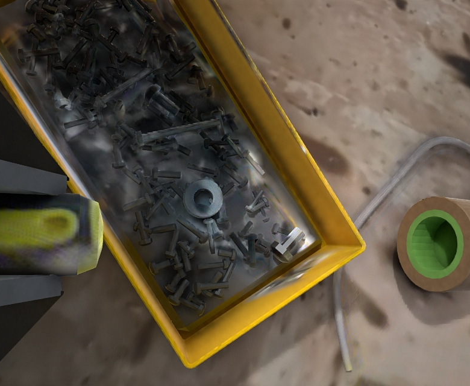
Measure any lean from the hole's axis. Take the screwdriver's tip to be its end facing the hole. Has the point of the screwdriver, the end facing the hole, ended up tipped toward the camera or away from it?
Toward the camera

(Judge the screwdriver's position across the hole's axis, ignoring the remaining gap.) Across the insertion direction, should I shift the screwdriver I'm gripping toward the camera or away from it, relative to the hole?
I should shift it toward the camera.

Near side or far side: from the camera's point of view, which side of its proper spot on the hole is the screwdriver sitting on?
Far side

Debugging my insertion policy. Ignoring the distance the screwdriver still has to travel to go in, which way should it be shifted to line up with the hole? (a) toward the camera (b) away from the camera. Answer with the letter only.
a
